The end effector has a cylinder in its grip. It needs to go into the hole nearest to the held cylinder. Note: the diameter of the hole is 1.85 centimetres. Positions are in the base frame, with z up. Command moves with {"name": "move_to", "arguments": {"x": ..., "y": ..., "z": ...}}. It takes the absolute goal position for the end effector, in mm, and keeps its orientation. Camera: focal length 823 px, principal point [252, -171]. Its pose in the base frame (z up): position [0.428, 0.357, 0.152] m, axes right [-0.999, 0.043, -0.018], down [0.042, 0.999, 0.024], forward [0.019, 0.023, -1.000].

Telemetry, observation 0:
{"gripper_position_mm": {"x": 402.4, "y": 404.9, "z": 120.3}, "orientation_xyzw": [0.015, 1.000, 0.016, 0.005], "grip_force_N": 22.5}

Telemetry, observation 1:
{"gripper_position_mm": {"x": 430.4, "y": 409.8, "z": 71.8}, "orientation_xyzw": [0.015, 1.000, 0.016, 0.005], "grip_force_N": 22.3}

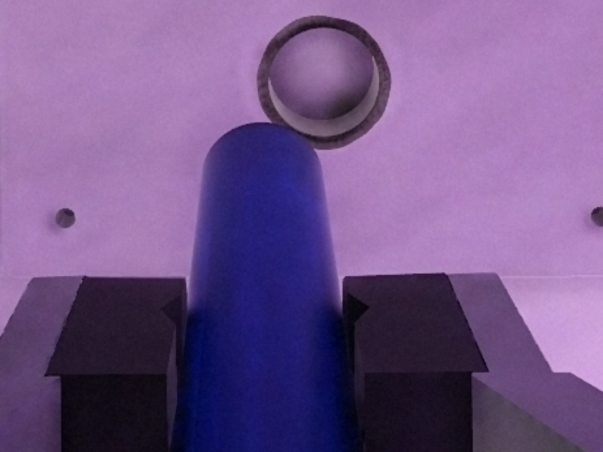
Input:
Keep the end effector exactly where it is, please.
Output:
{"name": "move_to", "arguments": {"x": 430.4, "y": 409.8, "z": 71.8}}
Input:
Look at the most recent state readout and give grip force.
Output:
22.3 N
